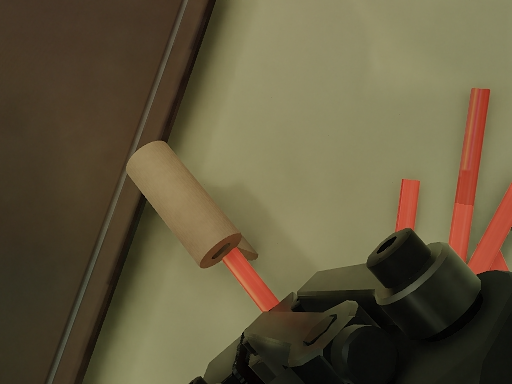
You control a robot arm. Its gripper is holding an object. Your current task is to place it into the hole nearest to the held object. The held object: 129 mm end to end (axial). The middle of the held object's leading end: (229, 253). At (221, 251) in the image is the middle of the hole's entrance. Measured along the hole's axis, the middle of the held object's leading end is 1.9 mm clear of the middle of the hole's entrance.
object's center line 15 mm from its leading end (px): (256, 288)
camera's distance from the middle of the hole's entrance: 18.6 cm
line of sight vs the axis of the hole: 72°
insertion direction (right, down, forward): [-0.62, -0.71, 0.35]
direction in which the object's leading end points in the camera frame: [-0.60, -0.71, 0.35]
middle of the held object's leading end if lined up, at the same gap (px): (224, 255)
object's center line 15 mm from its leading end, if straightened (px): (257, 288)
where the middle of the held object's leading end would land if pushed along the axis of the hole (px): (225, 249)
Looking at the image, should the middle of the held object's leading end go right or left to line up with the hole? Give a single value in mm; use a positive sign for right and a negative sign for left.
-1.5
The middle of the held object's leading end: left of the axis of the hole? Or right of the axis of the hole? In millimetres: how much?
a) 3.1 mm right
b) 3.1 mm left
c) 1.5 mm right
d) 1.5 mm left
c
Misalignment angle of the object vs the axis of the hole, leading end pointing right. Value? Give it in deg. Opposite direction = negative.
1
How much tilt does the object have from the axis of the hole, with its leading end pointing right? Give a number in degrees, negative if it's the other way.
1
